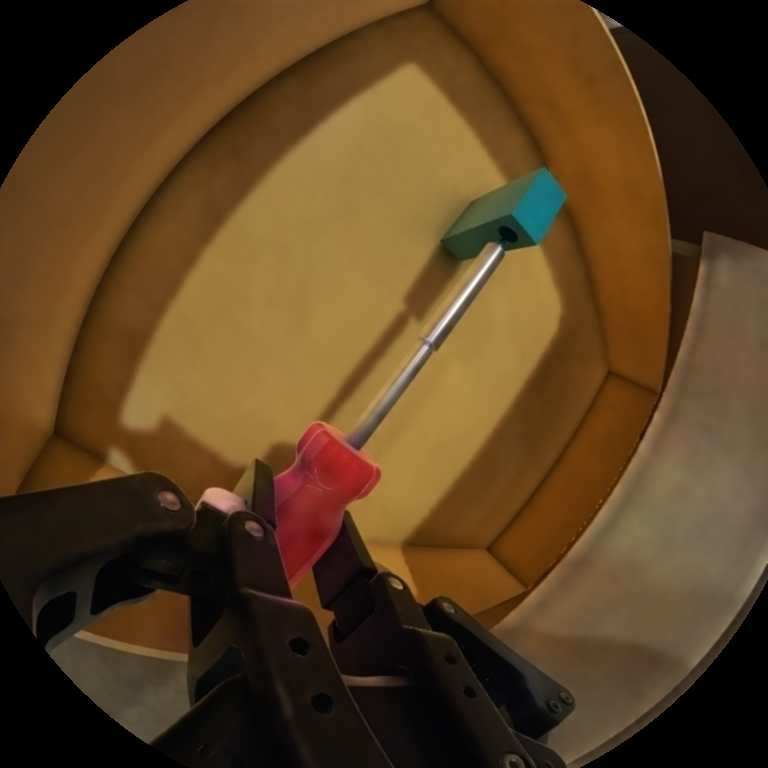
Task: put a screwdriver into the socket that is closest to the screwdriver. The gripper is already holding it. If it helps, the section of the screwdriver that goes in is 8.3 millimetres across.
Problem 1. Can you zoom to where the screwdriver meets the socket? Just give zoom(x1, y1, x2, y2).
zoom(440, 210, 540, 310)
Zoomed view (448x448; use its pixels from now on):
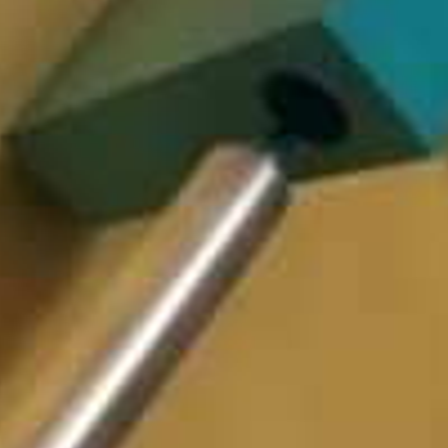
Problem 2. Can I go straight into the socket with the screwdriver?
Not yet. Tilt the screwdriver's back end 6.7 deg away from the viewer, pivoting on its leading end. Then slide it straight in.
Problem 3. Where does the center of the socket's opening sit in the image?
[304, 109]
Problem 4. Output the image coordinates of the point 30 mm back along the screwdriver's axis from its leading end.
[118, 359]
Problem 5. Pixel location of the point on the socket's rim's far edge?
[289, 131]
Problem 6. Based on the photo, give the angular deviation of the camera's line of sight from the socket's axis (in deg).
54.8 deg
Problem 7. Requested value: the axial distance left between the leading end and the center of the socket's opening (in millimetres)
3.4 mm
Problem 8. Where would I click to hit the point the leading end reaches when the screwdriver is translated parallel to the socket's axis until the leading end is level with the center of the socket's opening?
[300, 108]
